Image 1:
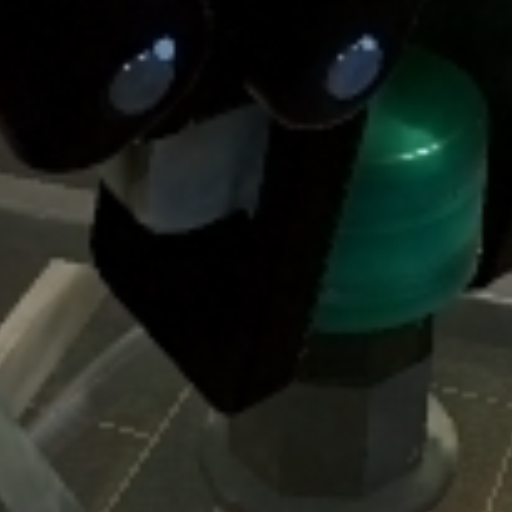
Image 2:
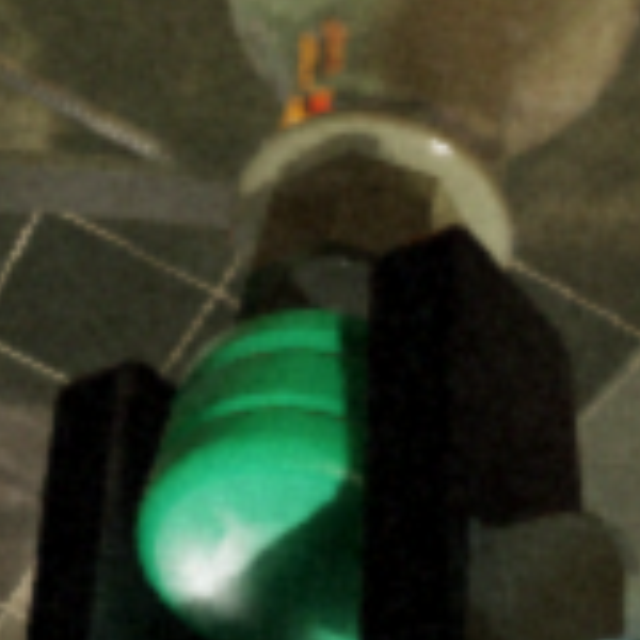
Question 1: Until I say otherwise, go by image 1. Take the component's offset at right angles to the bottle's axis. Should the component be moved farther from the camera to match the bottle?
Yes
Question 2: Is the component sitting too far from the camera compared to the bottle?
No
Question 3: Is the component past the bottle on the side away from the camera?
No
